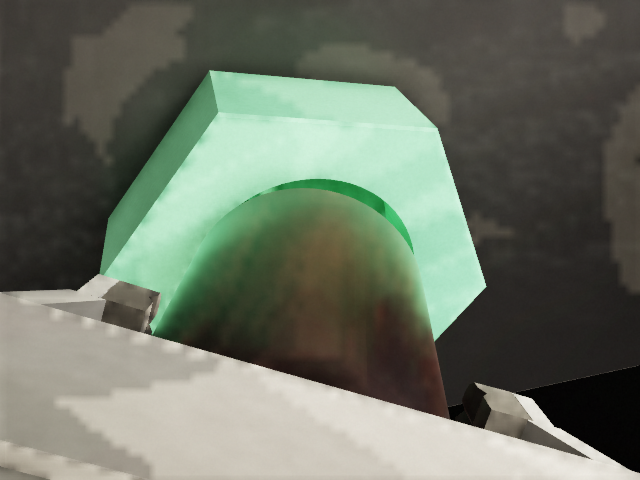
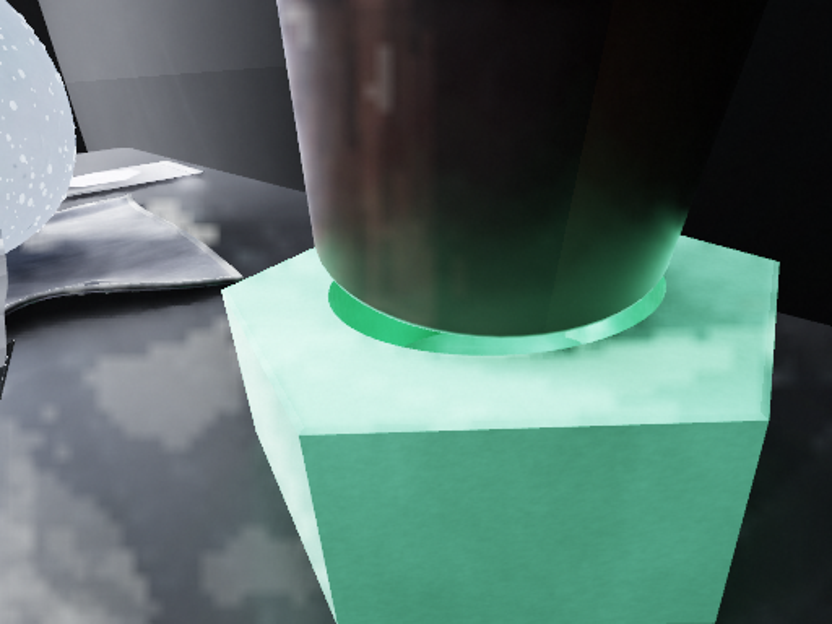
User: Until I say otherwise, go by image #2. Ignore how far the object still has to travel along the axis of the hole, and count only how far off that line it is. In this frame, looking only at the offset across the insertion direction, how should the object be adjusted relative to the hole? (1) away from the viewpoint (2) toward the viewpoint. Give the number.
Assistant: 1

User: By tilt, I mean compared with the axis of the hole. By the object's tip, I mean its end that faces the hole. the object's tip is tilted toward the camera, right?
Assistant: no

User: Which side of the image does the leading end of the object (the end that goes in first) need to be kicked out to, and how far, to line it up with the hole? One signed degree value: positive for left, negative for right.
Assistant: -5°

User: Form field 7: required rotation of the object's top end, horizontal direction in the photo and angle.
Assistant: Left, 5°

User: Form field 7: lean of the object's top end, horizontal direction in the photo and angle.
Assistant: Right, 5°
